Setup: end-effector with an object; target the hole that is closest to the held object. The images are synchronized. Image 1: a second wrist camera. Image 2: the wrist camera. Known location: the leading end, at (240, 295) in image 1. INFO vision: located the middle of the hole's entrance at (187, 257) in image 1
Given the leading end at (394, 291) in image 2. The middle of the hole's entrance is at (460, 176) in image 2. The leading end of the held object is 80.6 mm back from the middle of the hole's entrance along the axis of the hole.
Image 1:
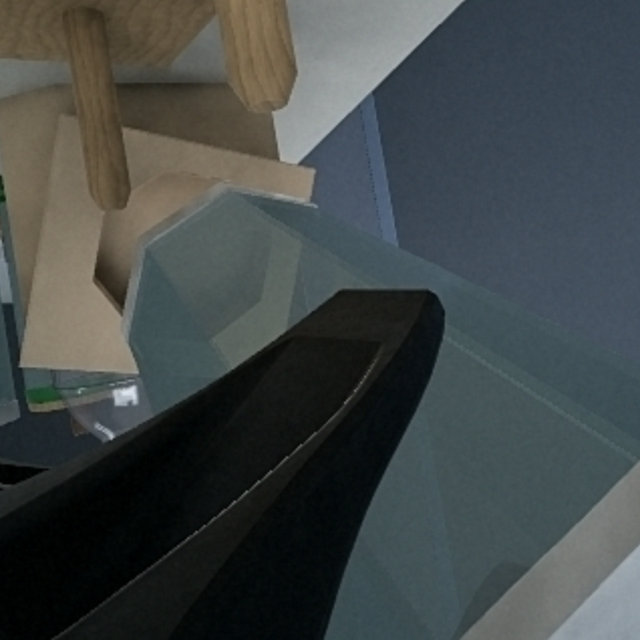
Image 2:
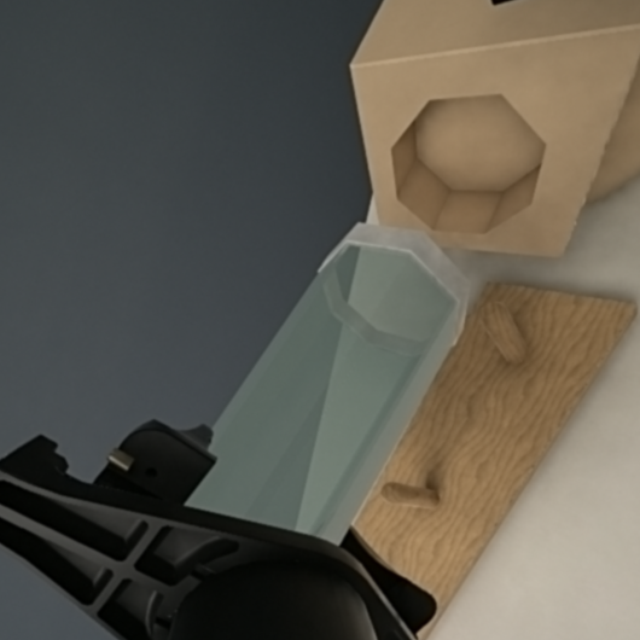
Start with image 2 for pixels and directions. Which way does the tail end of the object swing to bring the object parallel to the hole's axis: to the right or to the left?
Right

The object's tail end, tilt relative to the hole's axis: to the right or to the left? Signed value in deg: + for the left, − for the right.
6

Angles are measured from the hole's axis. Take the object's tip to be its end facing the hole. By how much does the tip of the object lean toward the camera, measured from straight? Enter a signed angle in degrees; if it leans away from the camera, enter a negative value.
-5°

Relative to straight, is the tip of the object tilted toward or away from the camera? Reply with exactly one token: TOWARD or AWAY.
AWAY
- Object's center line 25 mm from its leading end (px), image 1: (261, 318)
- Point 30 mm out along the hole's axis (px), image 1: (199, 266)
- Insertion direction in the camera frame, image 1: [-0.42, -0.13, 0.90]
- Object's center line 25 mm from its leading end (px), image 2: (373, 326)
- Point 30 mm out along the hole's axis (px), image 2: (440, 219)
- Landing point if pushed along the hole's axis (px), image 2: (450, 172)
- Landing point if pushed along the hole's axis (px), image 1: (198, 263)

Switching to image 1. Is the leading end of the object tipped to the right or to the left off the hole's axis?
Left

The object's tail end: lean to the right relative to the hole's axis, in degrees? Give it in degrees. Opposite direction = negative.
2
